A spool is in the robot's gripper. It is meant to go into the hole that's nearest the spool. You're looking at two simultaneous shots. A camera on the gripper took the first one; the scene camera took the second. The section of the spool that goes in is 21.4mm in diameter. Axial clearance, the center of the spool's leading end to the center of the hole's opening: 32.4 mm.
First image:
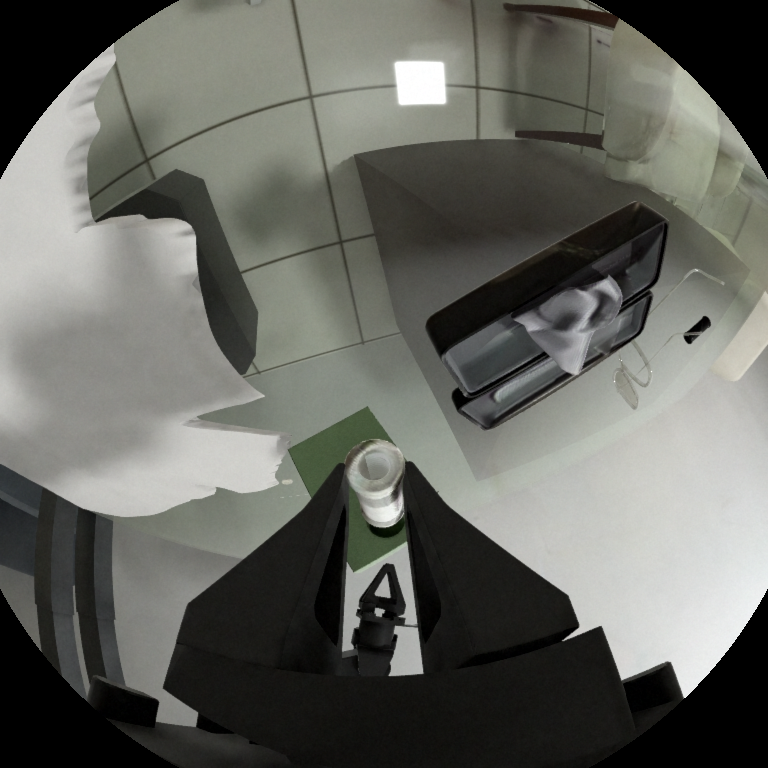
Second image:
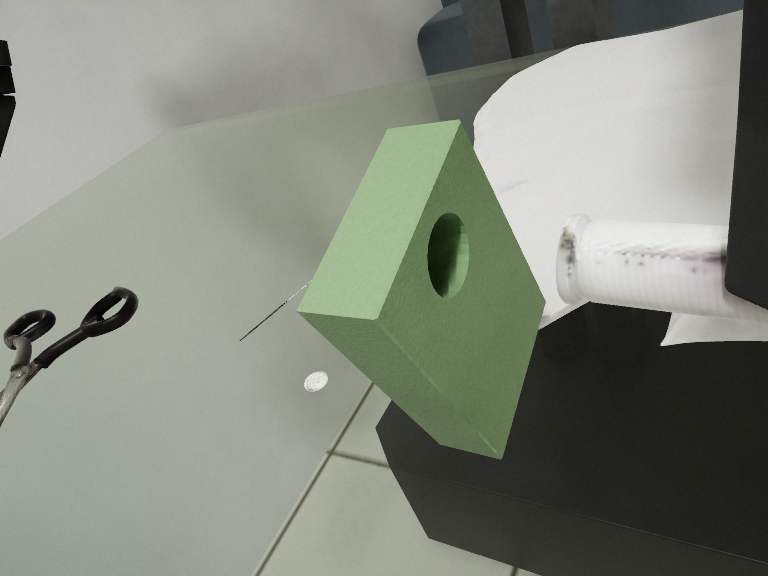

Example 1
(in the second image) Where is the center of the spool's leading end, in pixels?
(568, 258)
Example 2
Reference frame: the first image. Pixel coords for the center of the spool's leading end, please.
(382, 506)
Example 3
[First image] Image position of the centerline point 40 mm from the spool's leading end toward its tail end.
(375, 476)
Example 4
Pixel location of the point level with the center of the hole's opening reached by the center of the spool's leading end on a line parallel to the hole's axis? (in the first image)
(386, 519)
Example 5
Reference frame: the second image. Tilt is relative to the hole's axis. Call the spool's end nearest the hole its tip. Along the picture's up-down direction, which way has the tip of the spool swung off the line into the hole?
Upward
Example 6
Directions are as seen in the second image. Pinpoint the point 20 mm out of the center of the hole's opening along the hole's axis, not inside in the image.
(519, 257)
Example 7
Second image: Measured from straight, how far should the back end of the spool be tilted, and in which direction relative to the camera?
2°, toward the camera
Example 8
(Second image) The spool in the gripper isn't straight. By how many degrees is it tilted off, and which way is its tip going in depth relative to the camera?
2°, tip toward the camera
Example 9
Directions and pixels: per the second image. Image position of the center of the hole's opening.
(449, 255)
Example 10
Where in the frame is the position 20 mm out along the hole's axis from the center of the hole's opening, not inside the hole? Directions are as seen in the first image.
(383, 511)
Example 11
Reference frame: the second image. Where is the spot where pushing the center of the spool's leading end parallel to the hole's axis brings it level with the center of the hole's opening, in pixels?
(448, 255)
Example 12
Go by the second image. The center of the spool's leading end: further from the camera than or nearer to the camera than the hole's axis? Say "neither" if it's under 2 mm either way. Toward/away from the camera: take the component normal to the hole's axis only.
neither
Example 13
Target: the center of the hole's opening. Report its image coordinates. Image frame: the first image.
(385, 518)
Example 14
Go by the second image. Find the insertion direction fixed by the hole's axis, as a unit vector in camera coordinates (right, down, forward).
[-0.82, -0.06, 0.58]
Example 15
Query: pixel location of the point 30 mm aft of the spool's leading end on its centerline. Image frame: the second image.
(713, 270)
